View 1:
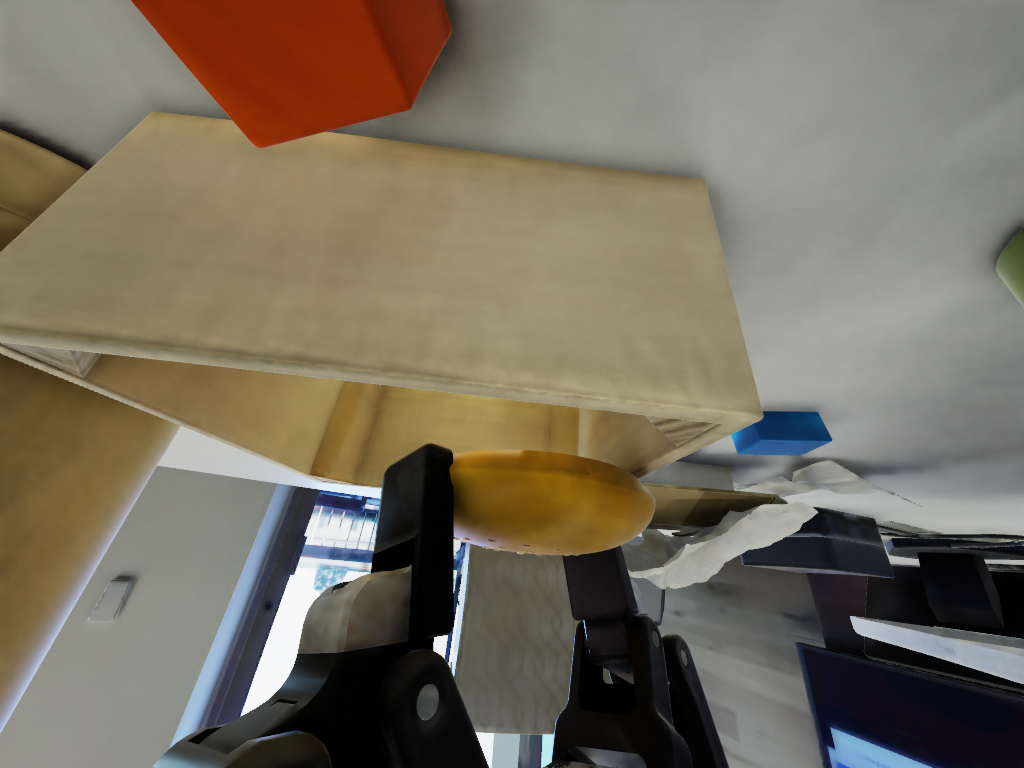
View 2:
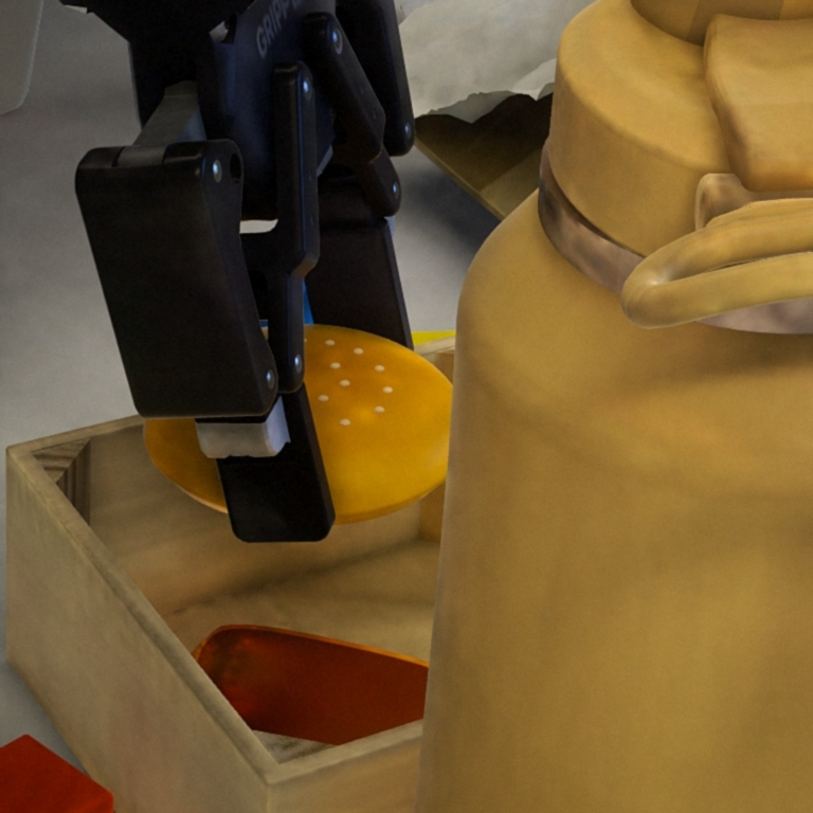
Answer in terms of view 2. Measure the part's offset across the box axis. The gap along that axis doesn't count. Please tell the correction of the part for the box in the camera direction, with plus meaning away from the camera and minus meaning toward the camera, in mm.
-26.7 mm
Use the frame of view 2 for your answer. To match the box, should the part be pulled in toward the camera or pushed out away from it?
Pulled in
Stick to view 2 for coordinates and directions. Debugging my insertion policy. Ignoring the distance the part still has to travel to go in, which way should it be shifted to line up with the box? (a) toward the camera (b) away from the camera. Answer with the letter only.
a
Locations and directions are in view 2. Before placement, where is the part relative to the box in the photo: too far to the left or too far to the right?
It's too far to the left.
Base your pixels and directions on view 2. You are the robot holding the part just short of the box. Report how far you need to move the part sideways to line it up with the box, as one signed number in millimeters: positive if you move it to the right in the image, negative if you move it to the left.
+21.3 mm
